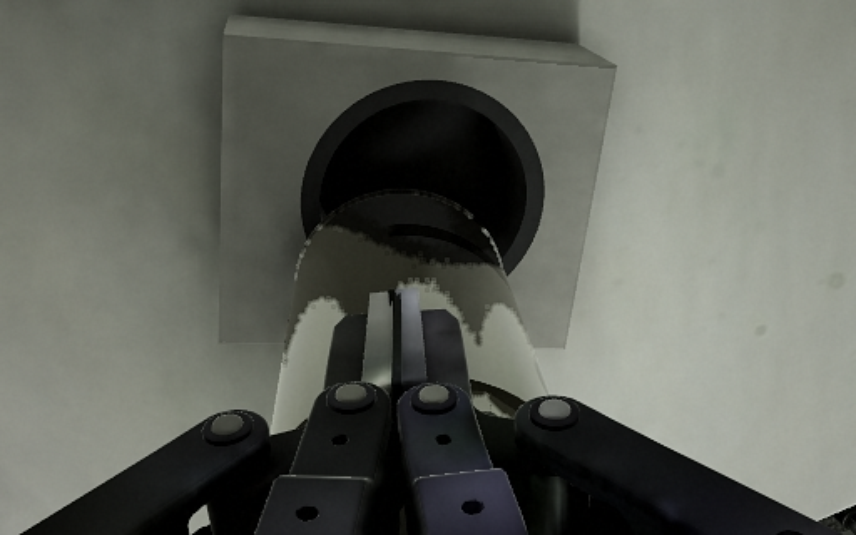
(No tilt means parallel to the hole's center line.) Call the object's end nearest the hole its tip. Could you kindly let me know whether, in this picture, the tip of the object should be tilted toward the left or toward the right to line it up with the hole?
The tip should be tilted toward the left.
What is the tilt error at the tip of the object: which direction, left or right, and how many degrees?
Right, 5°
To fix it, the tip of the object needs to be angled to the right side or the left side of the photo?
It needs to be angled to the left side.
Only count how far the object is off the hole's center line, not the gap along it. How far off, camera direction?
19.3 mm too far from the camera.
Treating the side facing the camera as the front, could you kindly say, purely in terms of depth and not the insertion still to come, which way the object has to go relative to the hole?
Toward the front
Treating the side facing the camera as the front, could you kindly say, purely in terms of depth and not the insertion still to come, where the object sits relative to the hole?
Behind it
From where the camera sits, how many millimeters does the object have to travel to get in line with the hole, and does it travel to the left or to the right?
19.0 mm, to the right
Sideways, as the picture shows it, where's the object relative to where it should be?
Too far left
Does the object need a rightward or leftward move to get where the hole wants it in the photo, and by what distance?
Rightward, 19.0 mm
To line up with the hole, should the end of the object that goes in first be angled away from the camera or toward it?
toward
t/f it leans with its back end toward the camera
true
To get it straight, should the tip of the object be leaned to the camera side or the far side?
Lean it 2° to the camera side.
